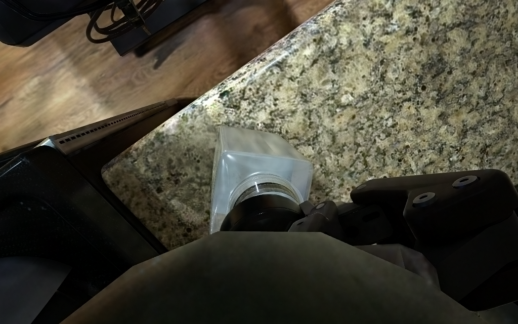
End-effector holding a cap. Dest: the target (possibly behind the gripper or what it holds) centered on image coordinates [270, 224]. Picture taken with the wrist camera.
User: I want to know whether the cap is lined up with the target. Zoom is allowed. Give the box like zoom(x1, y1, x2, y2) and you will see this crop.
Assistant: zoom(170, 144, 350, 324)
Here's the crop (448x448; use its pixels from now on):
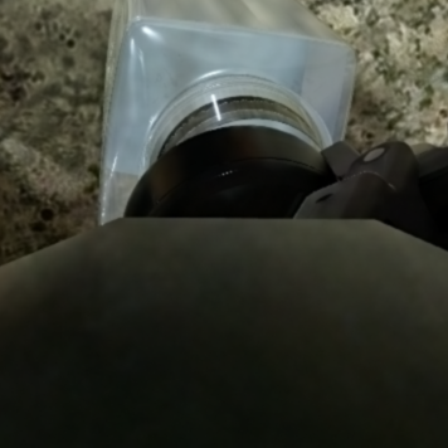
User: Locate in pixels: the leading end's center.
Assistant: (235,226)
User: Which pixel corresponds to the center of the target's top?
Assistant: (249,201)
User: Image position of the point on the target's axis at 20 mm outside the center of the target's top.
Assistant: (265,244)
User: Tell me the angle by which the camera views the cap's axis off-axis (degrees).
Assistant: 36°
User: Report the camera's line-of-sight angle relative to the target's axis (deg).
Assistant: 30°
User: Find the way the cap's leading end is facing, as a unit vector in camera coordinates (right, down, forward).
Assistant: [-0.18, -0.33, 0.93]
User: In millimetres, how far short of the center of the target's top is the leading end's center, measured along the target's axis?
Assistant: 10.7 mm
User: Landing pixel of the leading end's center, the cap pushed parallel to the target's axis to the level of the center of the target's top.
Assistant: (228,204)
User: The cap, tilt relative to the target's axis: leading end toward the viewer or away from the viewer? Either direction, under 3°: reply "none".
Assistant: Toward
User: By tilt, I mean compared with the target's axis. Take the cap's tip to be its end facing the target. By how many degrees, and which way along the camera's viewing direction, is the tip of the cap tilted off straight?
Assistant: 4° toward the camera
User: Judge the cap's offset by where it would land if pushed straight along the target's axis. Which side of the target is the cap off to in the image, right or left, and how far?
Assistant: Left, 5.3 mm
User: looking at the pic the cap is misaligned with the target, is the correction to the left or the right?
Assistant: to the right
